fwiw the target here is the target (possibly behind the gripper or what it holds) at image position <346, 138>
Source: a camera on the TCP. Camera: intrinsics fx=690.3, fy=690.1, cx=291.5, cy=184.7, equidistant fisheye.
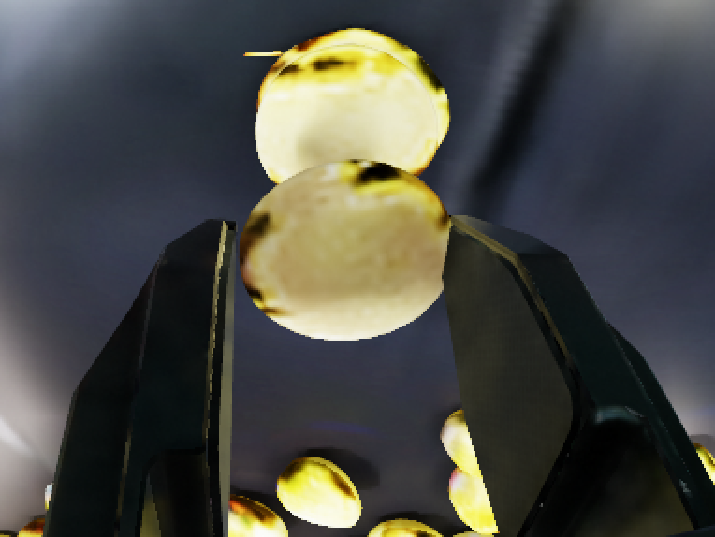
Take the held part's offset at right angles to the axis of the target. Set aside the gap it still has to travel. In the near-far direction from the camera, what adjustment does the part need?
Move it nearer the camera.

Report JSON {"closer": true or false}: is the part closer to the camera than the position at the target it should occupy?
{"closer": false}

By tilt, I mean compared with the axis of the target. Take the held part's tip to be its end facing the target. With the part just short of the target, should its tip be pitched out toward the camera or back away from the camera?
Out toward the camera

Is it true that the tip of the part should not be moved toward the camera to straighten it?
No
